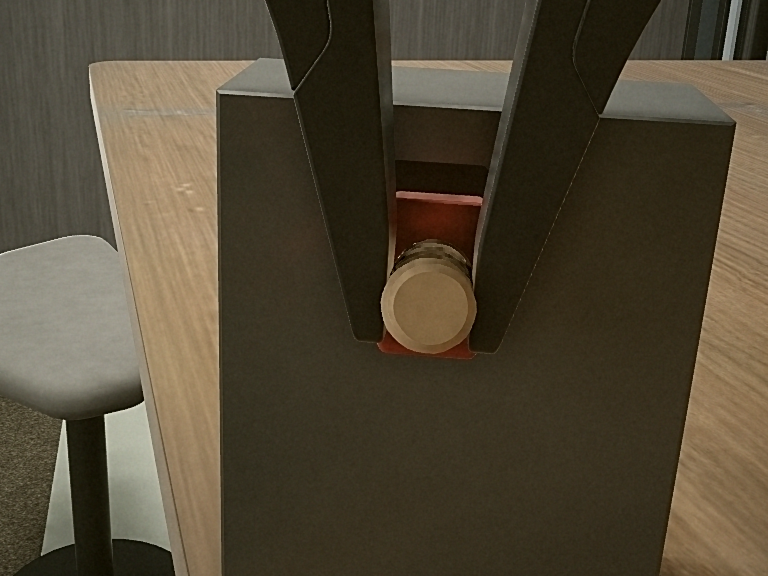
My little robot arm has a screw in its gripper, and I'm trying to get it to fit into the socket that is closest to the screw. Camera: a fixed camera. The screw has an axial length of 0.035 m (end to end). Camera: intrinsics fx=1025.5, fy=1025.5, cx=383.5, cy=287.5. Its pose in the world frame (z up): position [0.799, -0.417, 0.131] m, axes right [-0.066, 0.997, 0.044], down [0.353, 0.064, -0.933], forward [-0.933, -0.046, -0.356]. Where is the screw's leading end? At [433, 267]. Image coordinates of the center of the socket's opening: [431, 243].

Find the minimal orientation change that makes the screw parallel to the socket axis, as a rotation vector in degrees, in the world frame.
[0, 11, 0]
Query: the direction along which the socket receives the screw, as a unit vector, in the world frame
[-1.00, 0.02, 0.00]
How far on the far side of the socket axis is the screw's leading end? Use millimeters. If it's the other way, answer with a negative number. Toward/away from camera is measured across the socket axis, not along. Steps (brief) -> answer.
Leading end at [433, 267], socket at [431, 243]
Gap along the axis ≈ 4.5 mm
Pushed straight in, it lands at [435, 258]
Its miss has a component of 14.1 px away from the camera
Scale that way ≈ 5.74 px/mm
Offset = 14.1 / 5.74 = 2.5 mm
Answer: 2.5
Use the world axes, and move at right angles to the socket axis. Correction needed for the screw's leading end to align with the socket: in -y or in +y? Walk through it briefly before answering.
Move right ≈ -0.8 mm, along [0.02, 1.00, -0.05]
Move away from the camera ≈ -2.5 mm, along [0.00, -0.05, -1.00]
y: -0.8 × 1.0 + -2.5 × -0.05 = -0.7 mm
Answer: -y
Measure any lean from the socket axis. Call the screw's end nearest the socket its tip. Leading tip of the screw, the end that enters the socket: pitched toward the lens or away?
Away
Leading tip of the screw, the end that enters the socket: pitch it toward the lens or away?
Toward the lens
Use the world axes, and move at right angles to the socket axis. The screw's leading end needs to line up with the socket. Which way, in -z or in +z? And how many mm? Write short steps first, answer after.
Move right ≈ -0.8 mm, along [0.02, 1.00, -0.05]
Move away from the camera ≈ -2.5 mm, along [0.00, -0.05, -1.00]
z: -0.8 × -0.05 + -2.5 × -1.0 = 2.5 mm
Answer: +z, 2.5 mm
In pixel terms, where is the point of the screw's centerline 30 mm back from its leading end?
[428, 302]
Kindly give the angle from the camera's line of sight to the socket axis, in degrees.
18°
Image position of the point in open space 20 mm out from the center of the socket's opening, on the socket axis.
[426, 286]
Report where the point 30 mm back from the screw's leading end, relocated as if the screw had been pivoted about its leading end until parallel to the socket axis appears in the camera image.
[425, 341]
